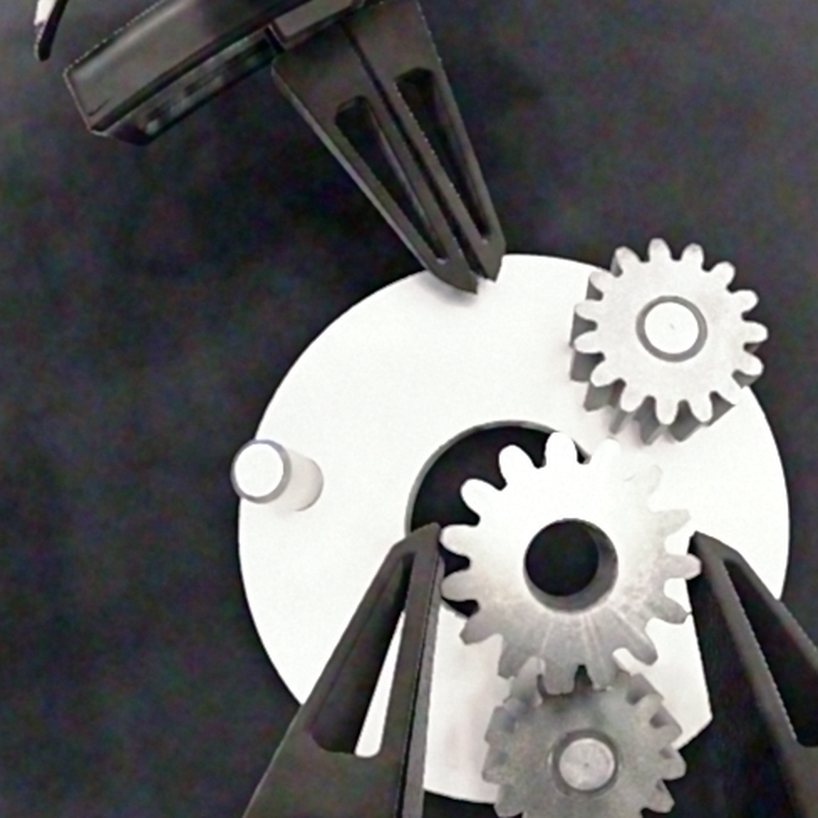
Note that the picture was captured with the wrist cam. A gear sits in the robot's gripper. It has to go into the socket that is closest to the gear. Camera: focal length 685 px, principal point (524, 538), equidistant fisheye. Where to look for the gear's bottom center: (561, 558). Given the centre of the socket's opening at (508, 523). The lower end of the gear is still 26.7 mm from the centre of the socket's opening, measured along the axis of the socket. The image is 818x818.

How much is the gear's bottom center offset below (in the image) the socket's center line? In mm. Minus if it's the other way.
8

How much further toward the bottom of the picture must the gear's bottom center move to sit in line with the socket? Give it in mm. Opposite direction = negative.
-8

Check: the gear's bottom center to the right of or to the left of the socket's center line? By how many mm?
Right, 12 mm

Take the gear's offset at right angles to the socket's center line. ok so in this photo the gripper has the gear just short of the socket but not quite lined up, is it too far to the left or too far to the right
too far to the right

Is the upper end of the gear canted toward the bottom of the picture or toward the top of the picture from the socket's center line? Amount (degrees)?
Down, 3°

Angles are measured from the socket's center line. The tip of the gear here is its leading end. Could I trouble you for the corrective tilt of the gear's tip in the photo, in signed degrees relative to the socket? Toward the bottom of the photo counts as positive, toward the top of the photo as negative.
+3°
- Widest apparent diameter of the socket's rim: 211 px
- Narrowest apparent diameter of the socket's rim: 208 px
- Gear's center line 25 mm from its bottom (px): (570, 564)
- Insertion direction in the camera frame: [0.02, 0.04, 1.00]
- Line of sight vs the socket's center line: 4°
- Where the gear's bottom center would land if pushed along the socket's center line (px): (557, 559)
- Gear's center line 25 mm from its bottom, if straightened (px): (565, 557)
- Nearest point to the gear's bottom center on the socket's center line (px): (502, 516)
